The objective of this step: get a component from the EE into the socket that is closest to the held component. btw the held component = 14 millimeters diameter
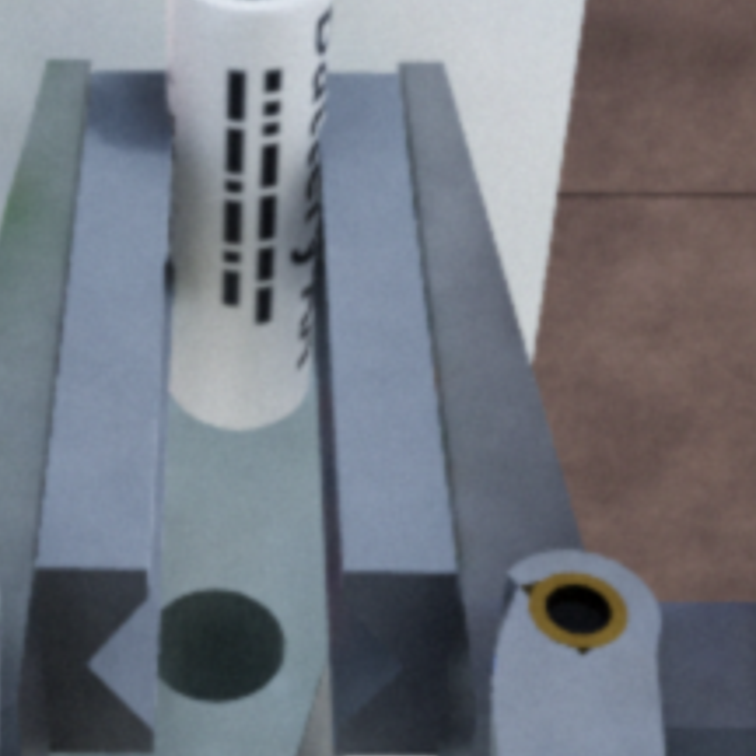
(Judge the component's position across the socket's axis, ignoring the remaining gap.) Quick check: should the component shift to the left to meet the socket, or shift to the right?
It should shift to the left.

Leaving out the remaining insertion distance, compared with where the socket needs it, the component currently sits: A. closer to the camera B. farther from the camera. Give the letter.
B

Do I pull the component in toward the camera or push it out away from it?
Pull it in toward the camera, 5 mm.

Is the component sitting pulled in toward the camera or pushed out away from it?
Pushed out away from the camera, 5 mm.
